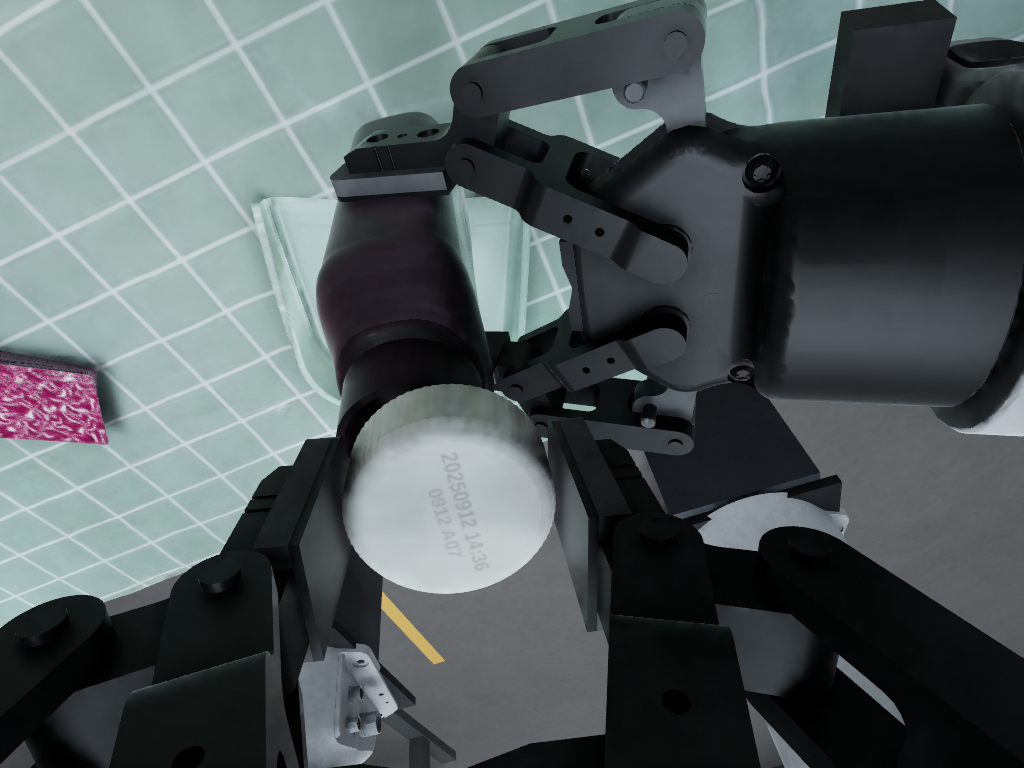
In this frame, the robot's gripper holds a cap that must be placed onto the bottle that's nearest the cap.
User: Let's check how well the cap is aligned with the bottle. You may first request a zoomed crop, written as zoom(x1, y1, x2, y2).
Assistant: zoom(180, 220, 600, 640)
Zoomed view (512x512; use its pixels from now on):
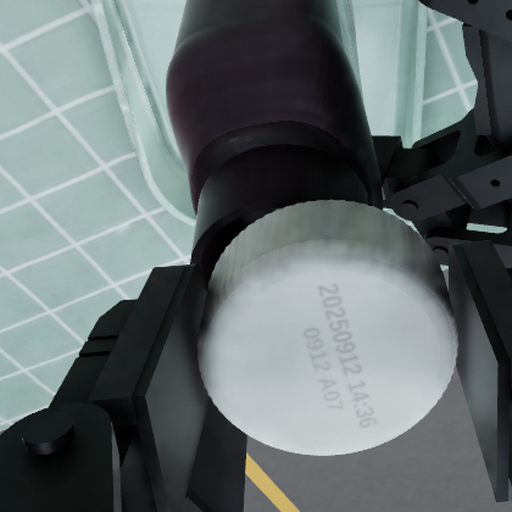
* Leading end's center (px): (328, 305)
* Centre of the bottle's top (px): (284, 271)
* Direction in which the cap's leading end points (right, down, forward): [-0.11, -0.44, 0.89]
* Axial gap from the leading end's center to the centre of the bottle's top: 12.9 mm
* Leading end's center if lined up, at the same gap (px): (283, 322)
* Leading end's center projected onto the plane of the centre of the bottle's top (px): (326, 254)
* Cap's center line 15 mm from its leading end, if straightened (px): (332, 374)

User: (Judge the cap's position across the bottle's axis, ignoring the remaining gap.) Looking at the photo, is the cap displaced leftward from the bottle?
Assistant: No

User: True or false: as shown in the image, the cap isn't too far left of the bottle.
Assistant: True

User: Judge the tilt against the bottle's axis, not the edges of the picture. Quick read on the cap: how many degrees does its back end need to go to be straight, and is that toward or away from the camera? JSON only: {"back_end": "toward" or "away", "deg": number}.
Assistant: {"back_end": "away", "deg": 13}

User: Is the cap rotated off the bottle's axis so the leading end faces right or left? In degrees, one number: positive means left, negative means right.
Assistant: -1

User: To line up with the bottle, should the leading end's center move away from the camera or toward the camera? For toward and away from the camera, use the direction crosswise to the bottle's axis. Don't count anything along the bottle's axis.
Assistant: Away

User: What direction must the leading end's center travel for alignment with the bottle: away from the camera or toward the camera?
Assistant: Away
